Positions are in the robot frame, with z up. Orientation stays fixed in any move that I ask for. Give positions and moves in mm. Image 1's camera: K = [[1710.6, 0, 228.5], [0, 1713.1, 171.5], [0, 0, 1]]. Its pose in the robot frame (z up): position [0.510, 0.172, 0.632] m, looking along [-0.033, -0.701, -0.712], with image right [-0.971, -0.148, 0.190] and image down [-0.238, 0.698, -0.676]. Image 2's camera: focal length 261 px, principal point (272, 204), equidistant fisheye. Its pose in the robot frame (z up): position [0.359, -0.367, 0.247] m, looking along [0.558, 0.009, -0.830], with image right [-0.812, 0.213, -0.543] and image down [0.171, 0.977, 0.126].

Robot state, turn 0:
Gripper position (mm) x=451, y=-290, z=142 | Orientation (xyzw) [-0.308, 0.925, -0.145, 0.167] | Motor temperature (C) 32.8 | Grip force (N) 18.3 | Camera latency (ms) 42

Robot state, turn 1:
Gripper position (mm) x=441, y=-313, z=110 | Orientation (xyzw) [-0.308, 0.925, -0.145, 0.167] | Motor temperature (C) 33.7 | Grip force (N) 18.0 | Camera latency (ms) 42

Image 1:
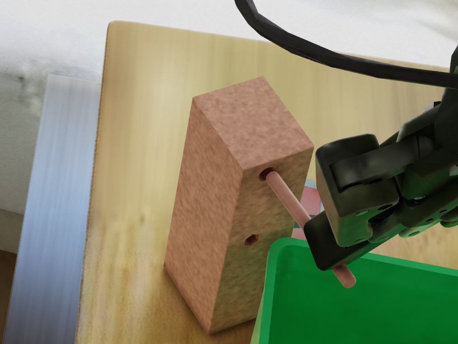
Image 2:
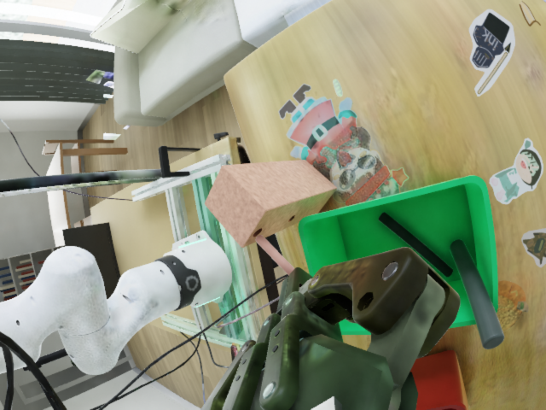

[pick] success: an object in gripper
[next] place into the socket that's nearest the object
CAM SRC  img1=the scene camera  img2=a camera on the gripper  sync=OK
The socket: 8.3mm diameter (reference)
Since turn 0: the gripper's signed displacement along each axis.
x=-10, y=-23, z=-32

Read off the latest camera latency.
42 ms
